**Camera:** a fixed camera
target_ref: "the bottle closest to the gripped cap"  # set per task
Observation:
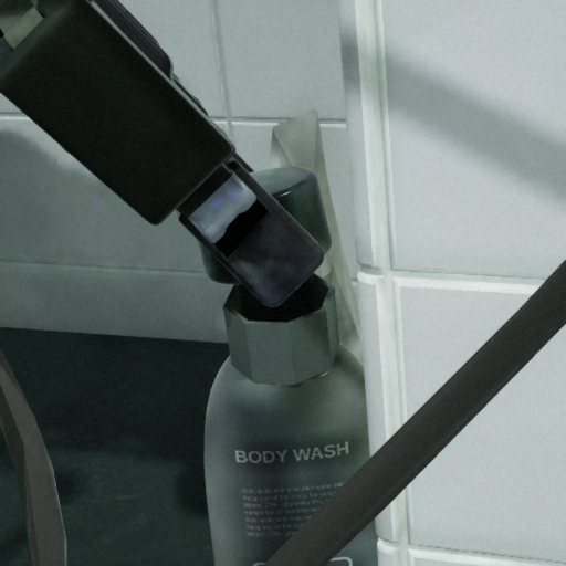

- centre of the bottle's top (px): (278, 295)
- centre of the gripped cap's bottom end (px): (269, 263)
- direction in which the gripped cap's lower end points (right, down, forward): [0.22, 0.92, 0.31]
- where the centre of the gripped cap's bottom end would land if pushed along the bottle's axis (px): (271, 280)
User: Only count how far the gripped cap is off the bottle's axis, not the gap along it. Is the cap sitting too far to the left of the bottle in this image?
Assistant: Yes
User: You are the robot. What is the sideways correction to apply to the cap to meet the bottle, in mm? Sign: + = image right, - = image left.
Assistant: +1.6 mm
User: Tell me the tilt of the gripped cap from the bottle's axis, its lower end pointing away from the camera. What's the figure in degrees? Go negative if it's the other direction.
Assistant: -11
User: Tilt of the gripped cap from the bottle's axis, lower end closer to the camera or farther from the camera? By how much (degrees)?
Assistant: closer, 11°
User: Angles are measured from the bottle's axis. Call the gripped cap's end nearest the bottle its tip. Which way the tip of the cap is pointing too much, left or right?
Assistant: It points too much to the right.
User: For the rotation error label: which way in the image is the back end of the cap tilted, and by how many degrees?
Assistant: Left, 7°
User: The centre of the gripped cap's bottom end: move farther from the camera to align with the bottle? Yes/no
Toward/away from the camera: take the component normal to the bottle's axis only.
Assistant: no
